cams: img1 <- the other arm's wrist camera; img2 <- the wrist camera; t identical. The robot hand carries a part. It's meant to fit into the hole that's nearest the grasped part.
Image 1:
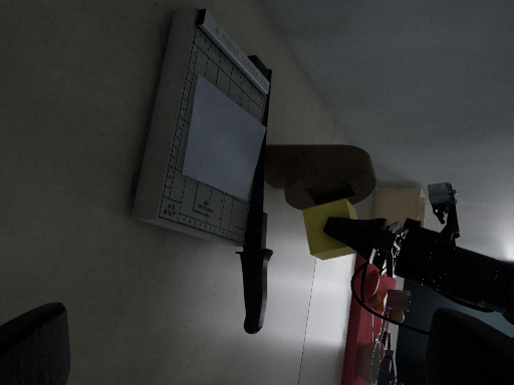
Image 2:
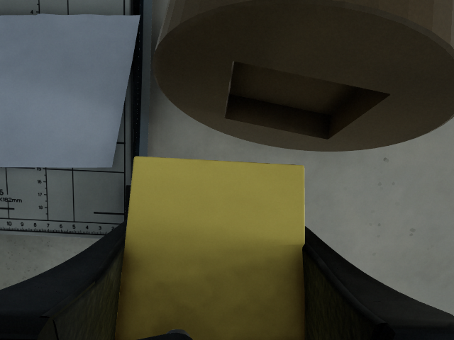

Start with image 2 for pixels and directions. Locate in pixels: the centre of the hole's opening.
[290, 108]
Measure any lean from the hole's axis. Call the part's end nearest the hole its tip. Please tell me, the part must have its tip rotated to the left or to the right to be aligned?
To the right.
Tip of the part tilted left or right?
Left
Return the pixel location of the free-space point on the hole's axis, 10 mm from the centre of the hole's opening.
[287, 128]
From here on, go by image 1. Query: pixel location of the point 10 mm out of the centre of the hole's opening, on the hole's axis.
[331, 198]
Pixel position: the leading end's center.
[329, 209]
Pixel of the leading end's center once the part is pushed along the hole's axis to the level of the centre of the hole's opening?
[324, 184]
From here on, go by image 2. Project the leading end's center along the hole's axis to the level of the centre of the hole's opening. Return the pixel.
[233, 97]
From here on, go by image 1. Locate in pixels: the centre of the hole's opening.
[330, 192]
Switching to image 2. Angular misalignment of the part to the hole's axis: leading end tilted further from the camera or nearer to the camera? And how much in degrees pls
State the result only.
1 deg nearer
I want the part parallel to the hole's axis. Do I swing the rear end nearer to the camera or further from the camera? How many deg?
1 deg nearer
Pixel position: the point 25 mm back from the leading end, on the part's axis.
[215, 230]
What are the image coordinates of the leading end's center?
[218, 173]
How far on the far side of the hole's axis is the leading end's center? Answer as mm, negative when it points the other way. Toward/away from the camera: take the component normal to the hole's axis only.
-2
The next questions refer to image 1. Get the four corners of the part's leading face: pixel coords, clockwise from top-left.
[302, 209], [346, 198], [355, 208], [314, 218]
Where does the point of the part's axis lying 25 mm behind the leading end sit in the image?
[333, 226]
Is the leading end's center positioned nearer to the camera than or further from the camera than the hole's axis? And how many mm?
27 mm nearer
